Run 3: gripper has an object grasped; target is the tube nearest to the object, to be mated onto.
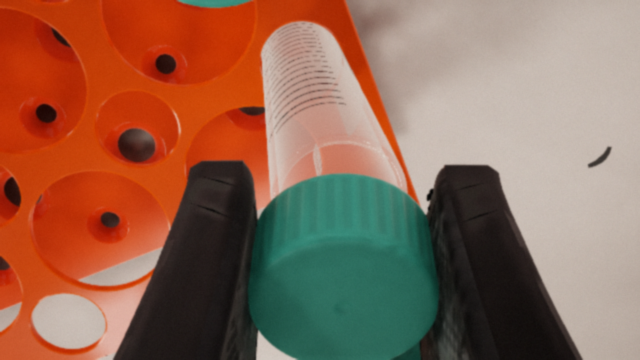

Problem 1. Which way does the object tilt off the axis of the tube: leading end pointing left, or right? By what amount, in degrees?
Right, 8°
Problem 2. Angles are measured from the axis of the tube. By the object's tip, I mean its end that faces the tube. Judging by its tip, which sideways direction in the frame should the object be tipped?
Left
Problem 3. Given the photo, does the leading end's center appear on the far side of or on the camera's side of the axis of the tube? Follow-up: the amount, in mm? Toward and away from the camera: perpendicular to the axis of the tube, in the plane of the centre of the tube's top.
Far side, 4.7 mm
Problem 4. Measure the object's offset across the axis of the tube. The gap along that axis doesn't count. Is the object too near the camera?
No
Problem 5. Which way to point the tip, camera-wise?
Away from the camera.
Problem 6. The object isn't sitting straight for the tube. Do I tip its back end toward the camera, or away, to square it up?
Toward
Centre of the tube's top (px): (339, 199)
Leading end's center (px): (342, 243)
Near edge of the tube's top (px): (324, 136)
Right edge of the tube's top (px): (407, 182)
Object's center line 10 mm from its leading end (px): (343, 305)
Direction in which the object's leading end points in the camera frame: [0.01, -0.59, 0.81]
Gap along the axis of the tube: 2.5 mm
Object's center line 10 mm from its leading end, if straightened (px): (353, 290)
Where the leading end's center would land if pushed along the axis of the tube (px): (339, 234)
